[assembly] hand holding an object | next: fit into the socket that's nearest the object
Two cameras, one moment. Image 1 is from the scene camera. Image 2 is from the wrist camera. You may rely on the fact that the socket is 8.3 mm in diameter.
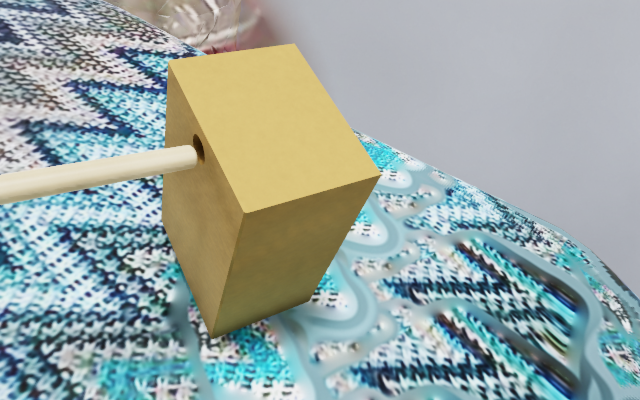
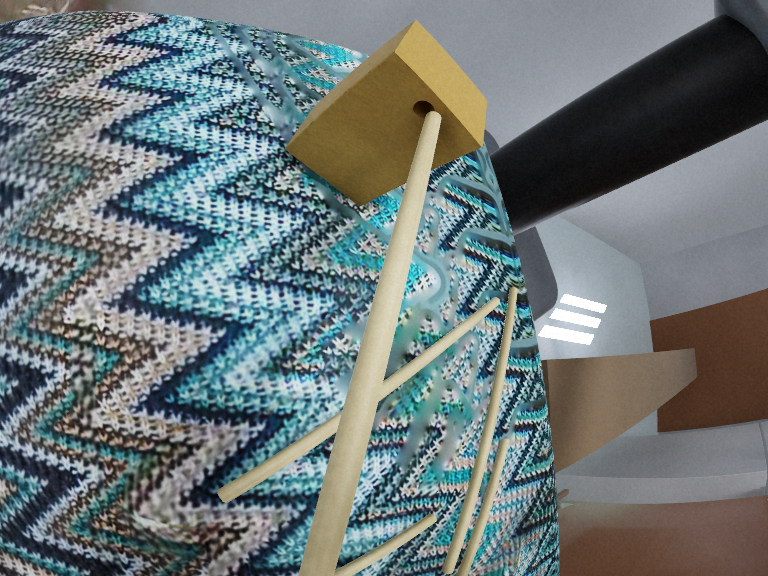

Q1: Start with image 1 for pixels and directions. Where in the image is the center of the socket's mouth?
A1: (198, 149)
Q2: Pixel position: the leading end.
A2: (194, 155)
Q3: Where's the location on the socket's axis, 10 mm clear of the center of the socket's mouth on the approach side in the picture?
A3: (161, 157)
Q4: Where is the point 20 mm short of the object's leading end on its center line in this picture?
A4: (113, 170)
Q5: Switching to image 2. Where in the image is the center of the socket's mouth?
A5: (423, 109)
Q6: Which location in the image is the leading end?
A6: (433, 116)
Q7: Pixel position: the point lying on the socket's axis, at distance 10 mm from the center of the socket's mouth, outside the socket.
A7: (418, 123)
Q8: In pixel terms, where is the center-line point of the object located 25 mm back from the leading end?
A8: (424, 154)
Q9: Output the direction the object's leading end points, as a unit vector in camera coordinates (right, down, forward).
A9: [0.23, -0.85, 0.47]
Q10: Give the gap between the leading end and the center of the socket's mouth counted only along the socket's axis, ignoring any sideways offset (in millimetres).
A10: 3
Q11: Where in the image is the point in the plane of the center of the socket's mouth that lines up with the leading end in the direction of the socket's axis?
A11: (434, 112)
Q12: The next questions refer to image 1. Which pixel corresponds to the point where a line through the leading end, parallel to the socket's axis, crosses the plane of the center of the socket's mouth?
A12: (204, 153)
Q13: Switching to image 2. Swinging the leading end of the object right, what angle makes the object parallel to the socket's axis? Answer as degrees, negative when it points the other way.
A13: 1
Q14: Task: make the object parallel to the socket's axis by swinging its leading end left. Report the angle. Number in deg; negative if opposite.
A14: -1
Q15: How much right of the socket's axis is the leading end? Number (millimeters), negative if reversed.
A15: 5
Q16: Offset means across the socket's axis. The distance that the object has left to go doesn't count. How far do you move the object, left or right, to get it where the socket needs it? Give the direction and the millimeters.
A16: 5 mm left
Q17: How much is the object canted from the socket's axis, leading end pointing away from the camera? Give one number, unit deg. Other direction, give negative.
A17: 3
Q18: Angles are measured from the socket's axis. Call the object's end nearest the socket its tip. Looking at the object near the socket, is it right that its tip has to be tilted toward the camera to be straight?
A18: Yes
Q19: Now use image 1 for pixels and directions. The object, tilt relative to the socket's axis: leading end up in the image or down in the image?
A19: Down
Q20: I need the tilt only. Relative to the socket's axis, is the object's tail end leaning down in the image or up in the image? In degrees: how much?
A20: 2 degrees up
